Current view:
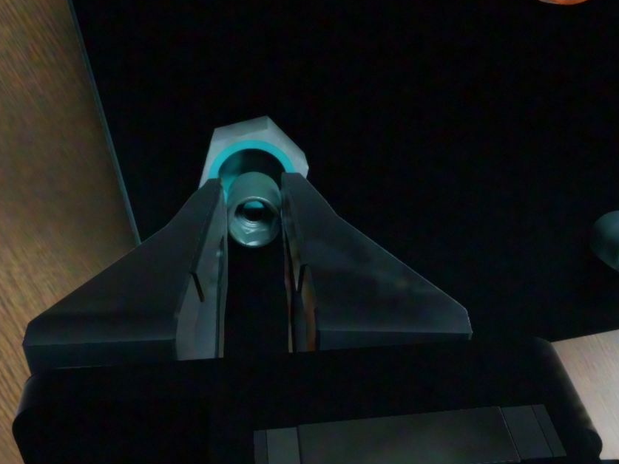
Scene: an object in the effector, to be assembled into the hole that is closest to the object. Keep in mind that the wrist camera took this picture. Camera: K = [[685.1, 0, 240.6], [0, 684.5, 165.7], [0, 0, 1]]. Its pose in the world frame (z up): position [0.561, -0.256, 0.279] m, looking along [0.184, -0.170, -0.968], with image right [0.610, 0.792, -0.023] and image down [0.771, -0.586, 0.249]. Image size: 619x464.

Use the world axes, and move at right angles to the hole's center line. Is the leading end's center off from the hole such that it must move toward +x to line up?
no

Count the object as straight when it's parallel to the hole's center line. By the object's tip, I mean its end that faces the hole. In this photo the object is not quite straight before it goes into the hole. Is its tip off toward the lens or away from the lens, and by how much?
Toward the lens, 3°

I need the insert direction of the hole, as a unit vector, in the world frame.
[0.00, 0.00, -1.00]

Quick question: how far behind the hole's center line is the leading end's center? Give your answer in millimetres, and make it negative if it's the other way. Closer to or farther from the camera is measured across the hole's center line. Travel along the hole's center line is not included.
3

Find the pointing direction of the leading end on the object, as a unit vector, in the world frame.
[-0.04, 0.02, -1.00]
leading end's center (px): [253, 196]
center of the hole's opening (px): [252, 183]
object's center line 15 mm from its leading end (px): [253, 216]
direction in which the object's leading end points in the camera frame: [0.02, -0.29, 0.96]
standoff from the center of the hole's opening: 1 mm
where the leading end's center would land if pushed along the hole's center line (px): [253, 194]
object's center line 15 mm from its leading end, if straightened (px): [253, 214]
